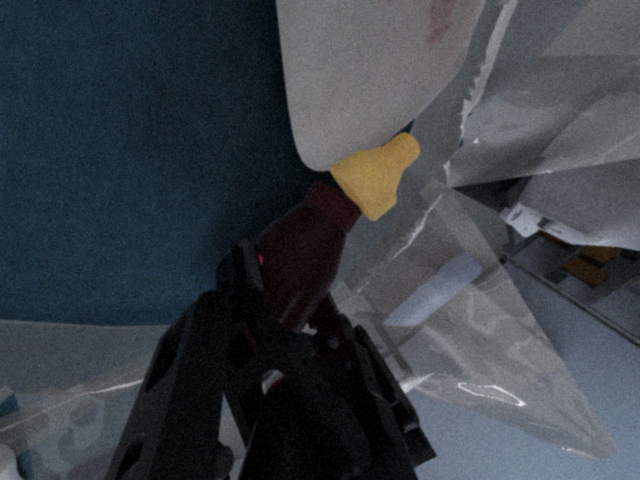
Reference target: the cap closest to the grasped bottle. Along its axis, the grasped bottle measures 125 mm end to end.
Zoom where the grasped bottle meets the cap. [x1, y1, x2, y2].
[160, 100, 420, 360]
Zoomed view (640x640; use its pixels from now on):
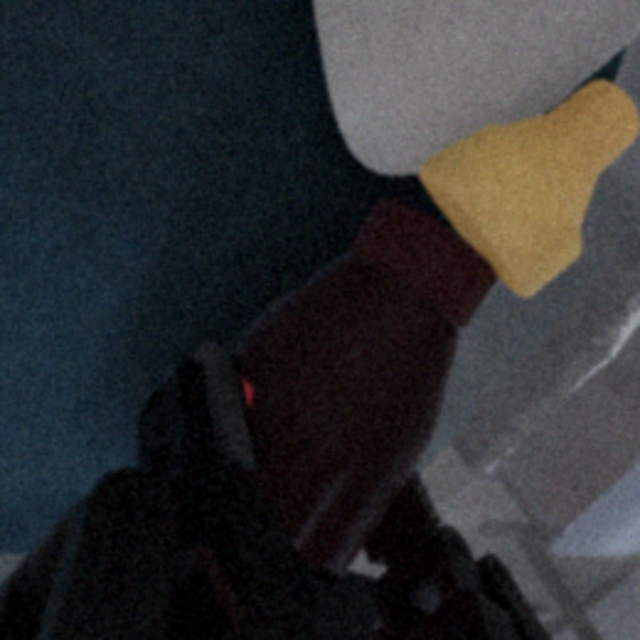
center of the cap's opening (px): [470, 233]
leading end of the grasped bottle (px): [438, 240]
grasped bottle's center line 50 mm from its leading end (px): [332, 398]
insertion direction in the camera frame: [0.76, -0.64, -0.14]
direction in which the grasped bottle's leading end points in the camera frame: [0.56, -0.83, -0.01]
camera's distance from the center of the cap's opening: 13.0 cm
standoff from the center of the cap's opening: 6.7 mm
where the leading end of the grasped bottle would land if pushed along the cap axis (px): [457, 223]
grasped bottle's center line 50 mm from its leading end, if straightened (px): [299, 361]
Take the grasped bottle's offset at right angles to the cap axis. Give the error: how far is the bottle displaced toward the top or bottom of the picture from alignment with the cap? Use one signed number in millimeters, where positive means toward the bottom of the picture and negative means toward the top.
-4.0 mm
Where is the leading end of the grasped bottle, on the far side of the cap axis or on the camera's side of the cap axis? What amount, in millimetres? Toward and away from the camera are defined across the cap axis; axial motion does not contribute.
Can't tell exactly from this view: probably between 8.0 mm to the camera's side and 14.0 mm to the far side. A closer look or another angle would help.
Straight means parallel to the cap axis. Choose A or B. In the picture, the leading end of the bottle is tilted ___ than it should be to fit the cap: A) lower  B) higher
B
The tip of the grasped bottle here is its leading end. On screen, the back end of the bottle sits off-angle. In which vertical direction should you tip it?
Up
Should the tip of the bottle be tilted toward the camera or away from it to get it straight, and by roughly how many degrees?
Toward the camera, 9°
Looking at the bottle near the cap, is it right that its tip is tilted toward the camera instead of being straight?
No
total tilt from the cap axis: 18°
